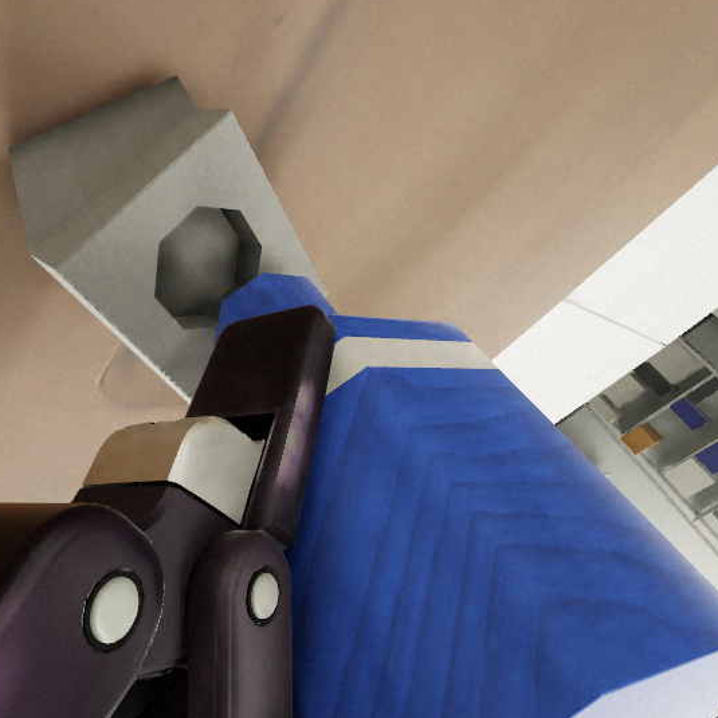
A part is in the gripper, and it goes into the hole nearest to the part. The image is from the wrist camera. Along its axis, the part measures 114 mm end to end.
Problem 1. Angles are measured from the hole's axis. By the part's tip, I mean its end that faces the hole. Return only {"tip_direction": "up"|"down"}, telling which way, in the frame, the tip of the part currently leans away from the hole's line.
{"tip_direction": "up"}
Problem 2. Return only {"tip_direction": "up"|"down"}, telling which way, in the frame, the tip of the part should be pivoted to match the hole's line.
{"tip_direction": "down"}
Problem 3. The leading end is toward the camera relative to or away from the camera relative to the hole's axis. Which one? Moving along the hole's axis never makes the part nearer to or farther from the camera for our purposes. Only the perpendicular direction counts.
Away
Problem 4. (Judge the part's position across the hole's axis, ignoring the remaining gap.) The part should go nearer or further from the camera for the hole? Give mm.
Nearer, 21.6 mm.
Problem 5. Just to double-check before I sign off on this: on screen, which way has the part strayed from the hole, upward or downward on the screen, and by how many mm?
Downward, 7.9 mm
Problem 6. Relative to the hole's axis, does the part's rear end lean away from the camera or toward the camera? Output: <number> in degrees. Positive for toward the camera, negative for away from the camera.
18
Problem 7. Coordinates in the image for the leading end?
(272, 325)
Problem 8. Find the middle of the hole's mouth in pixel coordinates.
(212, 269)
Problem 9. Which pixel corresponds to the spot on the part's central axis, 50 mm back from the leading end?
(336, 437)
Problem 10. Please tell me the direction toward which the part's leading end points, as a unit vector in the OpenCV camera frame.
[-0.33, -0.48, 0.81]
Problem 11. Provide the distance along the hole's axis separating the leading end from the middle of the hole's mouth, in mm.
9.9 mm
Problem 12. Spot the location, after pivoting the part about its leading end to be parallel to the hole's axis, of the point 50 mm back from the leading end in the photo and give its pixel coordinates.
(411, 389)
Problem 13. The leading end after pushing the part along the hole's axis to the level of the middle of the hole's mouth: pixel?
(252, 315)
